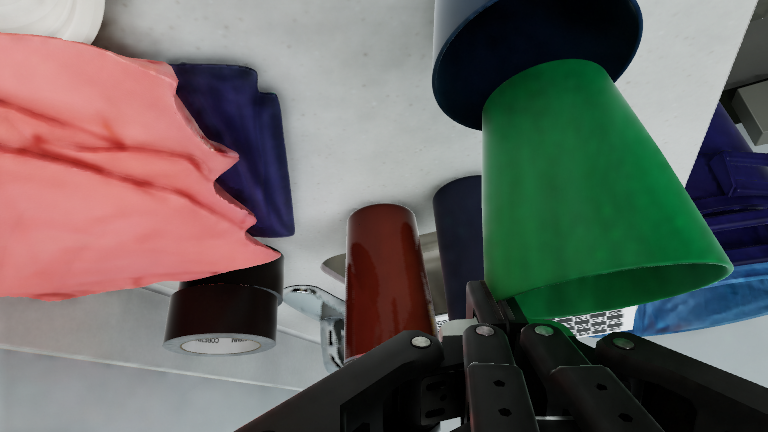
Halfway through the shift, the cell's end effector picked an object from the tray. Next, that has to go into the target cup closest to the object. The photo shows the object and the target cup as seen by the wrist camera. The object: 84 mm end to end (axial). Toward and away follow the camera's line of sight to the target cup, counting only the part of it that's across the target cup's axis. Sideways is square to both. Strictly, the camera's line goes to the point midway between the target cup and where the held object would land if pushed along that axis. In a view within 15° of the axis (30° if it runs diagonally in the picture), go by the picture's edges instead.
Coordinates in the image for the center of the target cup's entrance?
(532, 69)
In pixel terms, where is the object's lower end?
(542, 101)
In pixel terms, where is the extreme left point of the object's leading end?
(483, 122)
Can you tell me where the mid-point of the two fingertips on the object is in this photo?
(484, 303)
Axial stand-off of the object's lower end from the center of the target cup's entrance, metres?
0.0045 m
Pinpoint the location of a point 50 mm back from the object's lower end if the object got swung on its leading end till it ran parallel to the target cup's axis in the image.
(575, 204)
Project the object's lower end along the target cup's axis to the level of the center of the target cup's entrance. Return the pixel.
(540, 93)
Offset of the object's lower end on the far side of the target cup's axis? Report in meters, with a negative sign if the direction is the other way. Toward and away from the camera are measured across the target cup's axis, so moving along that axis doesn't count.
0.0162
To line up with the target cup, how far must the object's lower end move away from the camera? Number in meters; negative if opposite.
-0.0162
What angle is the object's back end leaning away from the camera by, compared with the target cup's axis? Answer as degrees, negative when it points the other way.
5
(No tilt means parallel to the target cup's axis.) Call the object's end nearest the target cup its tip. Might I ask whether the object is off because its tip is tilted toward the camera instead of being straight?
Yes
